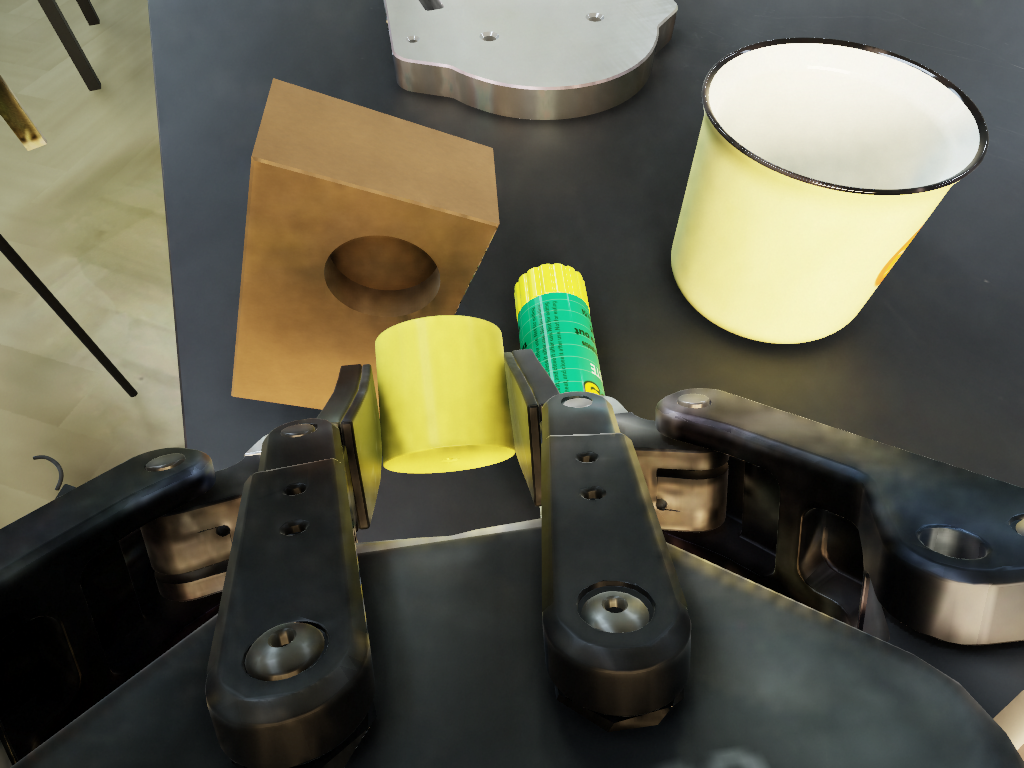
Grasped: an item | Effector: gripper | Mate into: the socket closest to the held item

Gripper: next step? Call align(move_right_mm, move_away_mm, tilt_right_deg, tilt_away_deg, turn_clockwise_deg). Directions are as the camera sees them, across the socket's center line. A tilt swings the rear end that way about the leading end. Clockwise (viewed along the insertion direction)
align(-15.0, 16.7, -6, -17, 0)

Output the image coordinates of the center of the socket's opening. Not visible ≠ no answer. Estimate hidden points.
(383, 279)

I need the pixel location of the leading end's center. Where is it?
(439, 340)

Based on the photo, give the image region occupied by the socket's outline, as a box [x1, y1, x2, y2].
[324, 235, 440, 317]

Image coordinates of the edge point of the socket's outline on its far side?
(383, 316)

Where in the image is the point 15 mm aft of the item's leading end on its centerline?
(444, 400)

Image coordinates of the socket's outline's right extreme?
(440, 282)

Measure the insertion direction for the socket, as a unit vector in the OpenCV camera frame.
[-0.07, -0.82, 0.57]

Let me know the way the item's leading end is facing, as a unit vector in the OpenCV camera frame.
[-0.12, -0.95, 0.29]

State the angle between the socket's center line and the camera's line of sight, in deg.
46

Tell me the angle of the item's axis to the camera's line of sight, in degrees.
68

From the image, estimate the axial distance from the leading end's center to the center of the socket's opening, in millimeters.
35.6

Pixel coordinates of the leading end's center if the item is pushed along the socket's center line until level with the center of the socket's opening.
(438, 239)

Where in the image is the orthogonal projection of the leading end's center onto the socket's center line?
(376, 379)
